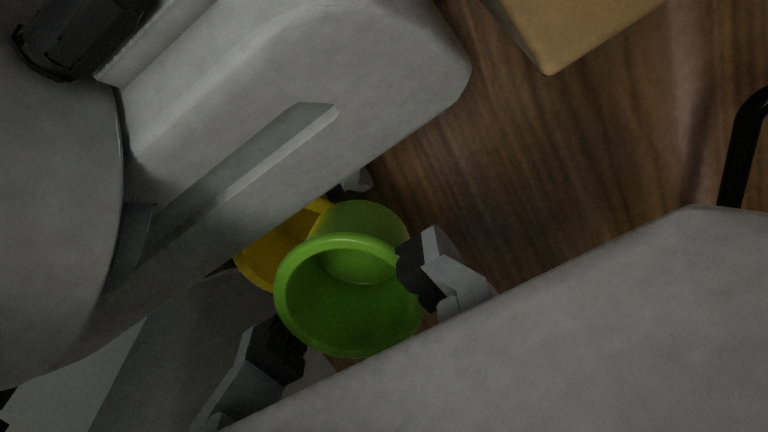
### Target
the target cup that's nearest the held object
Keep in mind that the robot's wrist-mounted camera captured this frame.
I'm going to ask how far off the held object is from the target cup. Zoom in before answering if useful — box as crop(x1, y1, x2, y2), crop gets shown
crop(160, 20, 570, 430)
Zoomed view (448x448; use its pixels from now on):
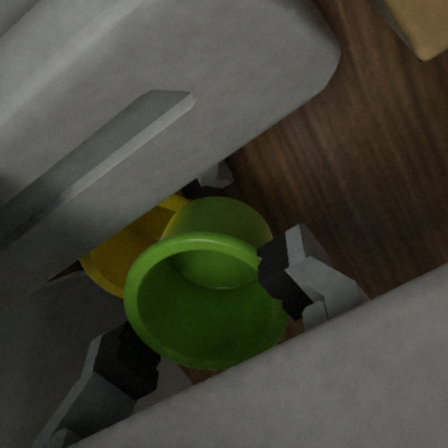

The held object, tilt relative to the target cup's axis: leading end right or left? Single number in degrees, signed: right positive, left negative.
5

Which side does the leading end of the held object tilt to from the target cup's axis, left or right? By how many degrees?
right, 5 degrees

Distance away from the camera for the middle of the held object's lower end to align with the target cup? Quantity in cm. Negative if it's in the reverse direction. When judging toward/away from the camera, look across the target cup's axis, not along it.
1.24

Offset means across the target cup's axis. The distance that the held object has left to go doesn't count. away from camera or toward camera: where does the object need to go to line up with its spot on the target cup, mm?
away from camera, 12.4 mm

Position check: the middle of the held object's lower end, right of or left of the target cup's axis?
right

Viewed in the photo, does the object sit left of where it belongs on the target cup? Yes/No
No

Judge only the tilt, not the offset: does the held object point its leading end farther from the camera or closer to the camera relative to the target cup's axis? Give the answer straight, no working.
farther

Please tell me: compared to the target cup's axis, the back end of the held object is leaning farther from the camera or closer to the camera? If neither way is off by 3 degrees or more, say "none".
closer
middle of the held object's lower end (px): (219,244)
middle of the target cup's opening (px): (148,253)
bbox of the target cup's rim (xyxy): [89, 205, 207, 296]
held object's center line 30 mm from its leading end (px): (208,294)
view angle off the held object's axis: 32 degrees
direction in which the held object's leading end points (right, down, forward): [0.07, -0.47, 0.88]
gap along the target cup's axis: 0.43 cm
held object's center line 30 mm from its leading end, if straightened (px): (215,303)
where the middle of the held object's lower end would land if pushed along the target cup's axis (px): (219,237)
